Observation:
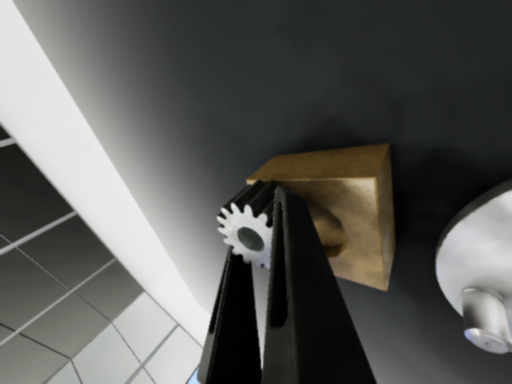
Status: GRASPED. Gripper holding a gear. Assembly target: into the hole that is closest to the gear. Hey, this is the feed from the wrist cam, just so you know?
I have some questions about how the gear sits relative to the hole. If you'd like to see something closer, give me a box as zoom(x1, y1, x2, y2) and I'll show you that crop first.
zoom(170, 100, 400, 330)
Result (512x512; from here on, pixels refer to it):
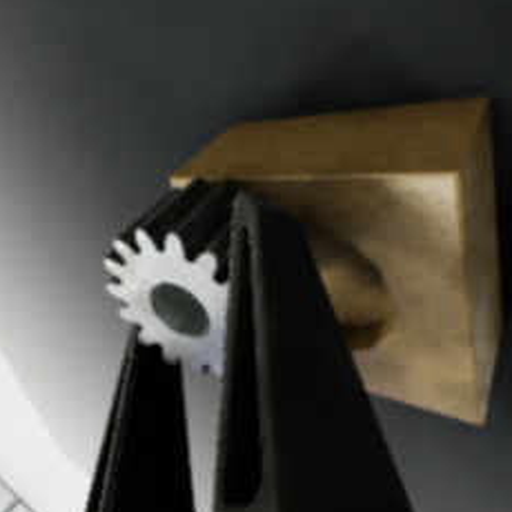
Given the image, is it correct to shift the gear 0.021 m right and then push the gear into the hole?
No. Tilt the gear's back end 2° left and 7° farther from the camera, pivoting on its leading end. Then make that move, and guide it straight in.
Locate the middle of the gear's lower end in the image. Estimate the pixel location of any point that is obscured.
(229, 248)
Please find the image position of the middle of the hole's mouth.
(302, 287)
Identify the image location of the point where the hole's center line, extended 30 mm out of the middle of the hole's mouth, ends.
(245, 378)
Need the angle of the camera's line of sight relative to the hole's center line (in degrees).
50
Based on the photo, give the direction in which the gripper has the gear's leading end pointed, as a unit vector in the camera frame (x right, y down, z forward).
[0.51, -0.48, 0.72]
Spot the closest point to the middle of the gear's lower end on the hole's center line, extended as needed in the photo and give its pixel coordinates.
(295, 299)
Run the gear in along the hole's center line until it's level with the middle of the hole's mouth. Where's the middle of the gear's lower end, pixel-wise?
(237, 238)
